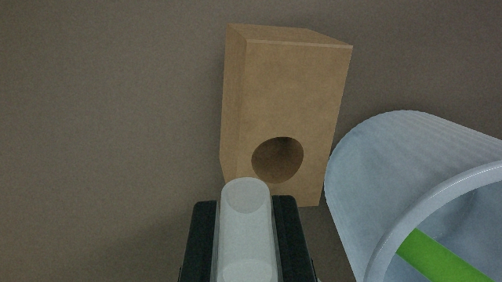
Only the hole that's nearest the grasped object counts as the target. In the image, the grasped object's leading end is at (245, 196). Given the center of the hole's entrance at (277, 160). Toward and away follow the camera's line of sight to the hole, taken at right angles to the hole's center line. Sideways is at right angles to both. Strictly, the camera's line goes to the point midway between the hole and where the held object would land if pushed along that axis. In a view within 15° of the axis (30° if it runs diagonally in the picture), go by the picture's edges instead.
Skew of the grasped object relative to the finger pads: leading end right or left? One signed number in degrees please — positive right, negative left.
0

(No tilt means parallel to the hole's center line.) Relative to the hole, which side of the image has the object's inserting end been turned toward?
Right

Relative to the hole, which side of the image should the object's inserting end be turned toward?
Left

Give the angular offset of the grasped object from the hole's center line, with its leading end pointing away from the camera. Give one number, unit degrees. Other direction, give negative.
4

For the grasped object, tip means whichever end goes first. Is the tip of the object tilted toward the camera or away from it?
away

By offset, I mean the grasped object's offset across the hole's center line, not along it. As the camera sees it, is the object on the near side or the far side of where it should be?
the far side

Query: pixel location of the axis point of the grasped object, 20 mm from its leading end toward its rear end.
(246, 240)

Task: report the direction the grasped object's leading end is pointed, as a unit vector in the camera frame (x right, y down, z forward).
[-0.03, -0.44, 0.90]

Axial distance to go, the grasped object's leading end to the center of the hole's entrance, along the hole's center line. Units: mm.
2.6 mm

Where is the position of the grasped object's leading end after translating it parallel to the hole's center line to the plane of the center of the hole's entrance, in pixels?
(244, 192)
